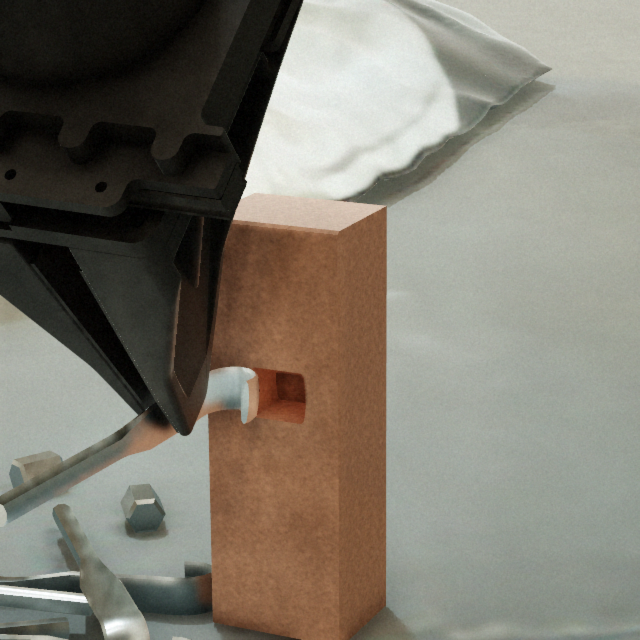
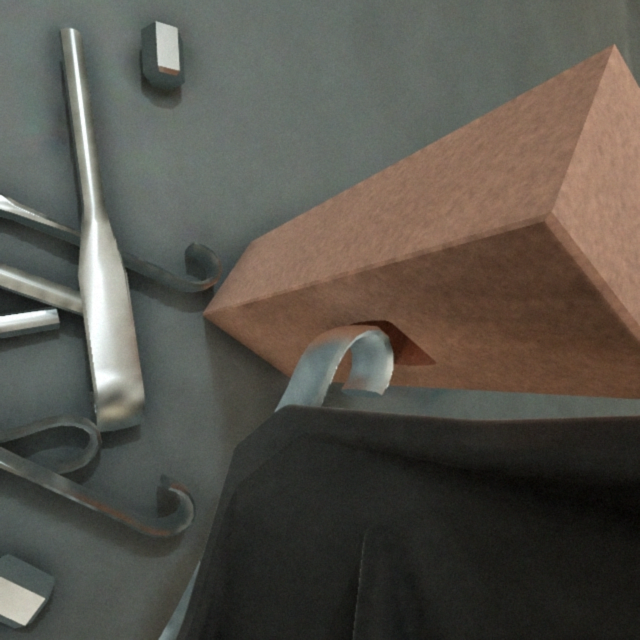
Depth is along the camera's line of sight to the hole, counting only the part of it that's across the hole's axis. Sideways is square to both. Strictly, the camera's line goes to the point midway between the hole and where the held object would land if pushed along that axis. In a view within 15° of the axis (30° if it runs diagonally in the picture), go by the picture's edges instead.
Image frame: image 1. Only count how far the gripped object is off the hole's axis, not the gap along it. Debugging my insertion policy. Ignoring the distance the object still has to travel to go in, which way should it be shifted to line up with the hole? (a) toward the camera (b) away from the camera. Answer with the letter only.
a
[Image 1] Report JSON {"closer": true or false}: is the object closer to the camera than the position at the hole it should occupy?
{"closer": false}
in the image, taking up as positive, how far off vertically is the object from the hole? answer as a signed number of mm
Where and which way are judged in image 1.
+6 mm
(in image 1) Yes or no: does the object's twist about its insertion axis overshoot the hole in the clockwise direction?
Yes
